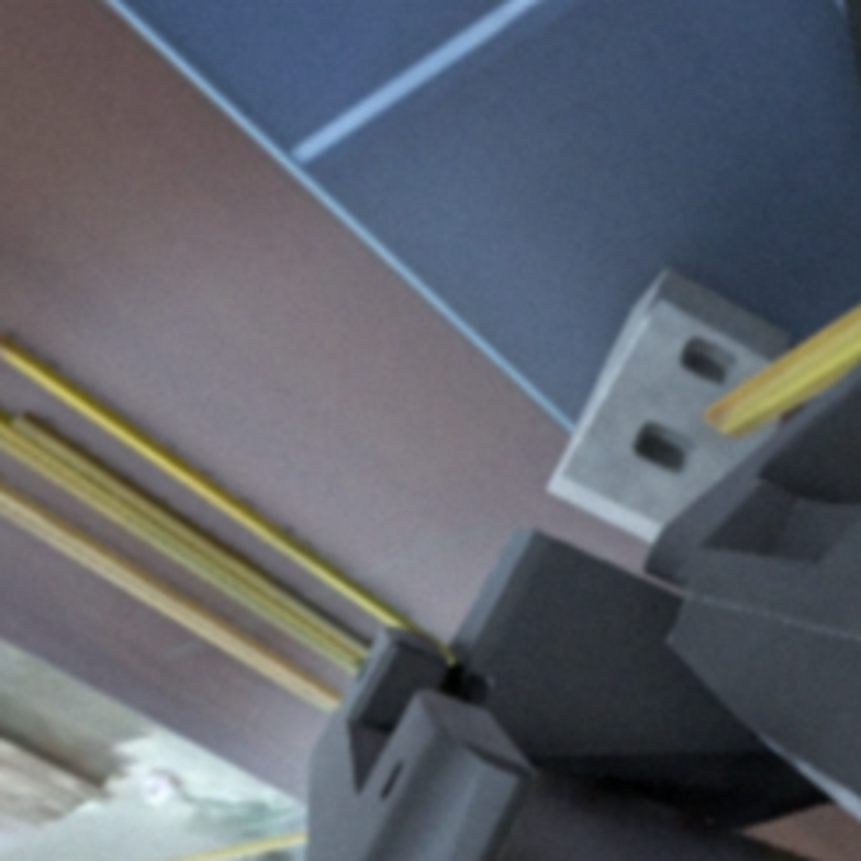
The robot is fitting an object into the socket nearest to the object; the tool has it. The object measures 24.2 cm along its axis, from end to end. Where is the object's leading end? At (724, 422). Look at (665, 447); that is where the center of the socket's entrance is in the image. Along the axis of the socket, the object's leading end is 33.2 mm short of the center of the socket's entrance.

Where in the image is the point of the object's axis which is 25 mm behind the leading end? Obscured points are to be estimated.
(778, 388)
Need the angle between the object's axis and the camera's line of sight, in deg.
31
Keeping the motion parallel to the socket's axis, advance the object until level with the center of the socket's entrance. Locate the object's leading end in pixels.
(683, 453)
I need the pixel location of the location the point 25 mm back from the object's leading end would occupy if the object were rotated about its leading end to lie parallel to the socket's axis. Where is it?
(762, 393)
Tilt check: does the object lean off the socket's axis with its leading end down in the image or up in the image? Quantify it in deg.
4° down
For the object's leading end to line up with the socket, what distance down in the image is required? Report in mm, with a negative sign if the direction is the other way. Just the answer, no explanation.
-1.1
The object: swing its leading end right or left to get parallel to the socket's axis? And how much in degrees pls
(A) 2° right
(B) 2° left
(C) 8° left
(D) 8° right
D
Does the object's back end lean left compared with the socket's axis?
No
